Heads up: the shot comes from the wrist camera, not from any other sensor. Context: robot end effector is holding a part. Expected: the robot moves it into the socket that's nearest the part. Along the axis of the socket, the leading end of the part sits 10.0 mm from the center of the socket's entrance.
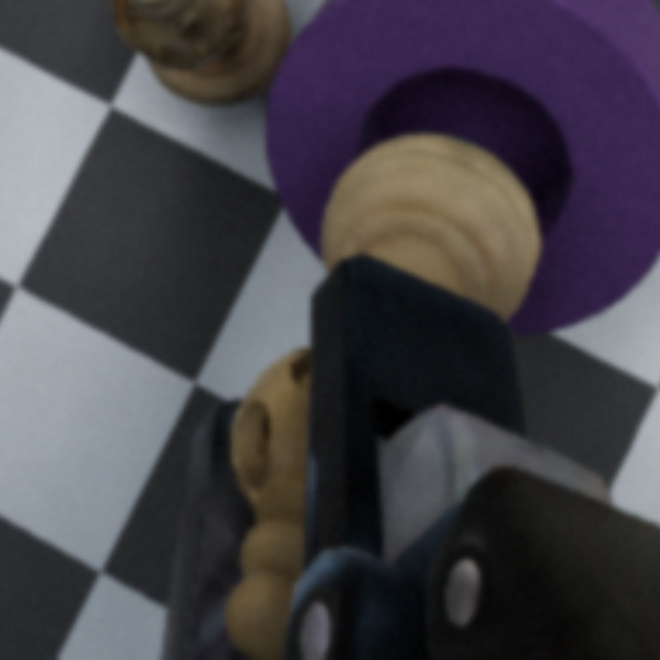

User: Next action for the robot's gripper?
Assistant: Shift the part 3.2 mm toward the viewer. Then push it straight in.
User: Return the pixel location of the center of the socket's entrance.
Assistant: (461, 168)
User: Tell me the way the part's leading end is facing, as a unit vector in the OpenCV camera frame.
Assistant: [0.31, -0.42, 0.85]
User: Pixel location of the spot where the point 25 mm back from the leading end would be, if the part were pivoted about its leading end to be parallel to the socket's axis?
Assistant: (389, 338)
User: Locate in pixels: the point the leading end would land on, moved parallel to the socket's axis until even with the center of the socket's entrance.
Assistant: (451, 184)
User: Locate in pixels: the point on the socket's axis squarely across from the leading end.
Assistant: (446, 206)
